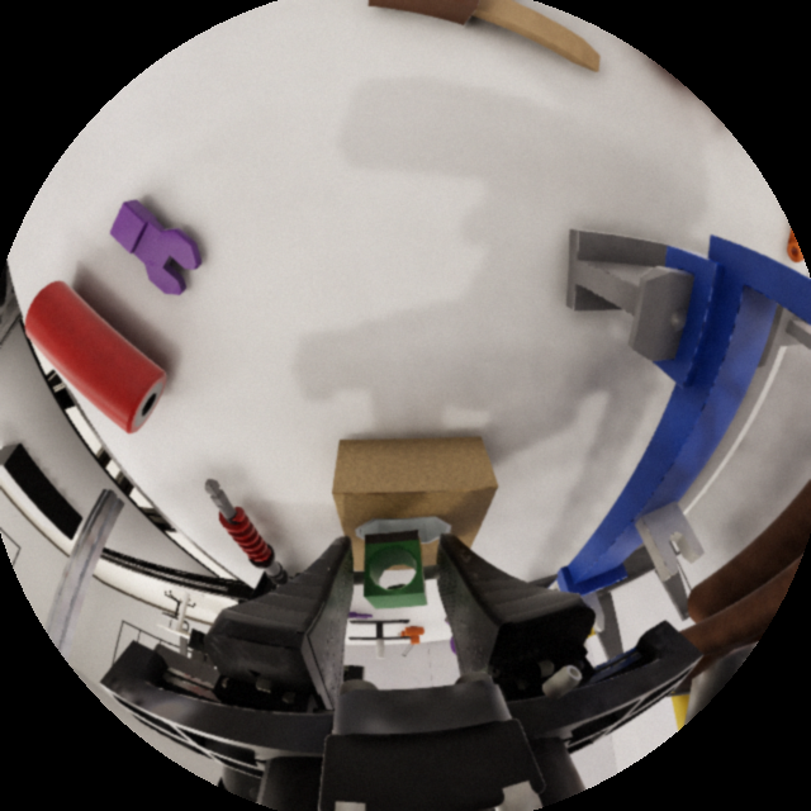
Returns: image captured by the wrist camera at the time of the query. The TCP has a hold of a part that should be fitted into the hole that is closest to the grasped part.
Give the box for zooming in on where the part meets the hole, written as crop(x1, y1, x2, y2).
crop(290, 470, 470, 650)
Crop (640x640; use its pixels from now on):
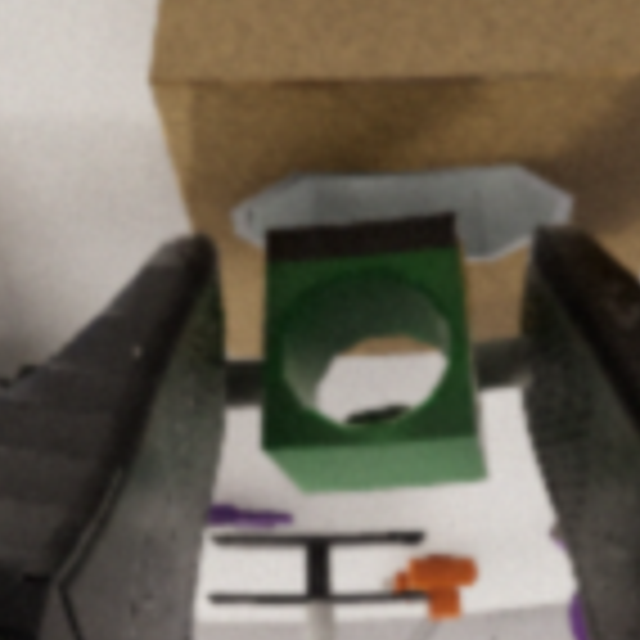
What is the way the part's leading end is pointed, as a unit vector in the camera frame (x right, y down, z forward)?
[-0.06, -0.59, 0.80]
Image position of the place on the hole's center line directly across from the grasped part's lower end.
[405, 247]
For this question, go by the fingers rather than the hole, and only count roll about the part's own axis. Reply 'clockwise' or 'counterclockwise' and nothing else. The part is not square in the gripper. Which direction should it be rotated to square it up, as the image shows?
clockwise
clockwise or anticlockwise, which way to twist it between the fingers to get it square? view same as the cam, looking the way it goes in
clockwise
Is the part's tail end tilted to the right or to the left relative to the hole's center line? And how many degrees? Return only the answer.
0.3 degrees left
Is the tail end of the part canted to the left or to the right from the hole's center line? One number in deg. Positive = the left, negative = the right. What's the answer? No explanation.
0.3
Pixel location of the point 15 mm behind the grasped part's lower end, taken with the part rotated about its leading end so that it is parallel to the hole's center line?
[378, 369]
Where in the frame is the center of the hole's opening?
[403, 221]
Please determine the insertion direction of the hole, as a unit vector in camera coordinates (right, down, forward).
[-0.06, -0.60, 0.80]
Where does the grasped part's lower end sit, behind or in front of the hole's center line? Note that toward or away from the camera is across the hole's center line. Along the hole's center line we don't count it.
behind
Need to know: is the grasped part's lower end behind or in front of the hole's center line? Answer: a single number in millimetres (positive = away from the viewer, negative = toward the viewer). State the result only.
2.3
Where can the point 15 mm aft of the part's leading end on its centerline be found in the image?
[377, 369]
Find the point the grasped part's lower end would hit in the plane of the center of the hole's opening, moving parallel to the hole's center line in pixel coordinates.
[371, 231]
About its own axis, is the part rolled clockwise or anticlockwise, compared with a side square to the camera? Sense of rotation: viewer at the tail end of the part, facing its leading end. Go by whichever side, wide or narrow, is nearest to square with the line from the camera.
anticlockwise
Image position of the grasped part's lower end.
[372, 257]
